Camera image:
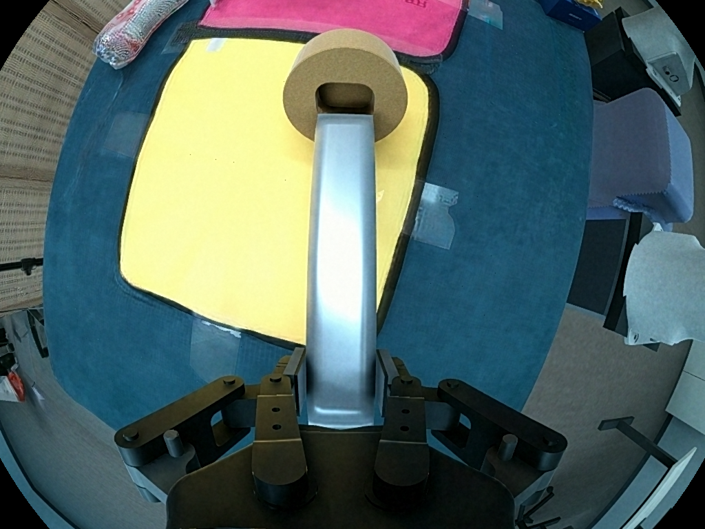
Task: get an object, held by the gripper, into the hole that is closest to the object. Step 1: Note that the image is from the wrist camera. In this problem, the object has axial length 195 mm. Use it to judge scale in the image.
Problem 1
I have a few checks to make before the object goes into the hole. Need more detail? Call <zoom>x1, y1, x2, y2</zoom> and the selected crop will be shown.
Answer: <zoom>150, 40, 490, 380</zoom>
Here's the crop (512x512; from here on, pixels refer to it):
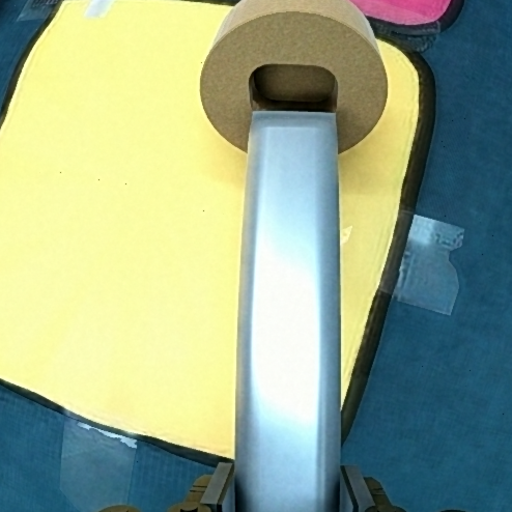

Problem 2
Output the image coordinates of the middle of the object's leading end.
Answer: [294, 111]

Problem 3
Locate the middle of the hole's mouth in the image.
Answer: [293, 95]

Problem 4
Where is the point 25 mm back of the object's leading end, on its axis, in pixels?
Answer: [293, 157]

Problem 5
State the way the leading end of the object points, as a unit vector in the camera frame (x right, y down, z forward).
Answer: [0.01, -0.99, 0.14]

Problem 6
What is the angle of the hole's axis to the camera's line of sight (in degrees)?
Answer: 31°

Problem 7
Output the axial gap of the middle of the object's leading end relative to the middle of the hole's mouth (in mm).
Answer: 1.7 mm

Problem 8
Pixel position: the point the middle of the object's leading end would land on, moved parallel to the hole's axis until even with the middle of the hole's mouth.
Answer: [294, 109]

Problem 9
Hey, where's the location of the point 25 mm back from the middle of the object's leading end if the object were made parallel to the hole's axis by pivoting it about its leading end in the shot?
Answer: [293, 144]

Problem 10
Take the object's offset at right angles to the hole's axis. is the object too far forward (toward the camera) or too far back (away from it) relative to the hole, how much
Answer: too far back, 7.5 mm

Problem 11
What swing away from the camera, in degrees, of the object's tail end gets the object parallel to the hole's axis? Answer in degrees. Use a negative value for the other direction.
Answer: -18

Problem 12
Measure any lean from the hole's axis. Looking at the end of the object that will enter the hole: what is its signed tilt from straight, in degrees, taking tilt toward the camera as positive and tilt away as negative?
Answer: 18°

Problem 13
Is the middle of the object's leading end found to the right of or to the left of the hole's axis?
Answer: right

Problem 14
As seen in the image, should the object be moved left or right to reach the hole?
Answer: Left
